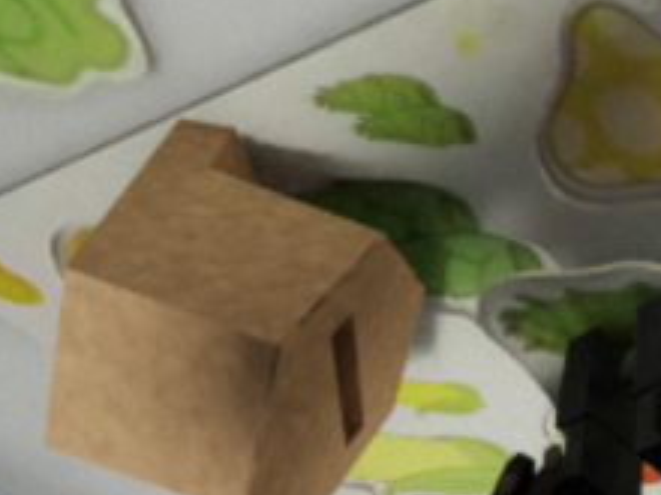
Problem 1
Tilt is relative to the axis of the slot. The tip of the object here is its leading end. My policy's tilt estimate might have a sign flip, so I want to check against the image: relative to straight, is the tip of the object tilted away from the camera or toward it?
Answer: The tip is tilted away from the camera.
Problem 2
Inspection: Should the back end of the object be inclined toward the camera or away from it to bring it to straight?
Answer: The back end should be inclined 2° away from the camera.
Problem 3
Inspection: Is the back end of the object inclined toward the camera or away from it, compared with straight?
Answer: The back end is inclined 2° toward the camera.
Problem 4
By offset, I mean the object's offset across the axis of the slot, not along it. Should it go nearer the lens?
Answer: No
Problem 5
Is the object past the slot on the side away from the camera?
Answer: No
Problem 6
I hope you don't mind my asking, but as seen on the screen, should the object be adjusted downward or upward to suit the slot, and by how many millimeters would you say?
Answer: Downward, 25 mm
